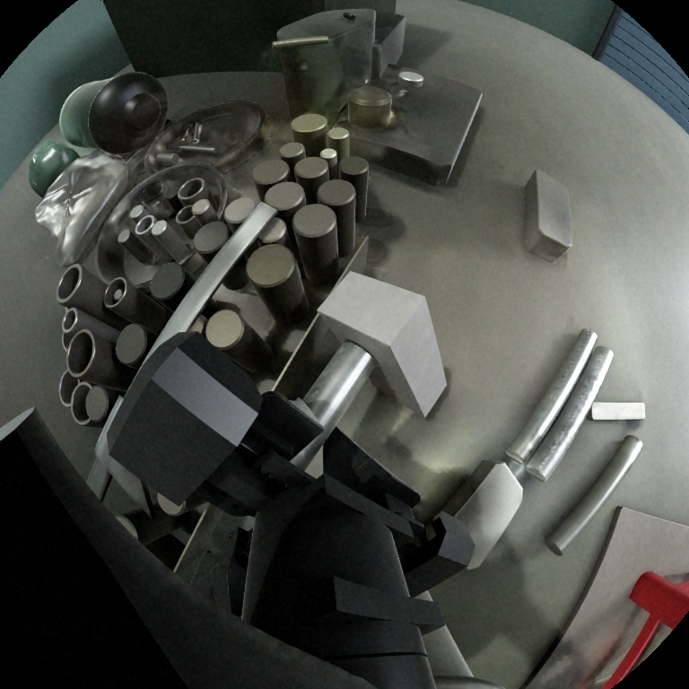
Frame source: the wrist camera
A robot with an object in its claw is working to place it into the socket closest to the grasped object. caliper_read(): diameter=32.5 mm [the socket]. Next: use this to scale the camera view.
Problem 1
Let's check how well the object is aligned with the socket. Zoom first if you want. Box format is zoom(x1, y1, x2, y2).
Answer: zoom(280, 280, 410, 410)
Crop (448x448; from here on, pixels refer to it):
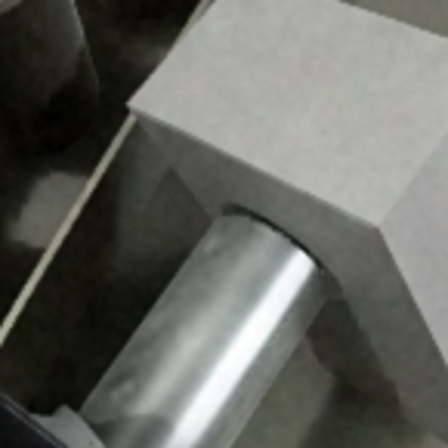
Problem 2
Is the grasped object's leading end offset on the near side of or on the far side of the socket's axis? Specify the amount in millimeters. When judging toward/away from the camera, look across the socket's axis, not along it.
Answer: Unclear from this view: somewhere between 9.0 mm to the near side and 3.0 mm to the far side. I'd look again from closer, or from another side.
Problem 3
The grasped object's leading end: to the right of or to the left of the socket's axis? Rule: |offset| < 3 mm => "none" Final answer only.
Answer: none
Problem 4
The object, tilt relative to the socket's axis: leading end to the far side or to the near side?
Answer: far side
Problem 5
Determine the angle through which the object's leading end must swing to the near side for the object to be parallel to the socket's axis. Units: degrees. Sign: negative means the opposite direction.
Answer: 8.4
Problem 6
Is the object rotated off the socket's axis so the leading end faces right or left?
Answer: left
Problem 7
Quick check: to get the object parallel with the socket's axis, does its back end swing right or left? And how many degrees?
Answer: 3.2° left
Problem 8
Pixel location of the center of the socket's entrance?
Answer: (281, 251)
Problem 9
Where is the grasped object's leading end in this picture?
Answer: (273, 255)
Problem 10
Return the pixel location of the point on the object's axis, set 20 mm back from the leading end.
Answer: (221, 332)
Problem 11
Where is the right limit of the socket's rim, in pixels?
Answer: (342, 298)
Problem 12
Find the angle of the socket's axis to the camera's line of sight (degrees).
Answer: 77.1
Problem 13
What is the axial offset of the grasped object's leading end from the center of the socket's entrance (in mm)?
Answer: 2.4
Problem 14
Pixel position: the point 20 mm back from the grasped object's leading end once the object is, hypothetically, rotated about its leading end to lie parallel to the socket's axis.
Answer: (215, 331)
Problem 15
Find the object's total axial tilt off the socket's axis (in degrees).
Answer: 9.0
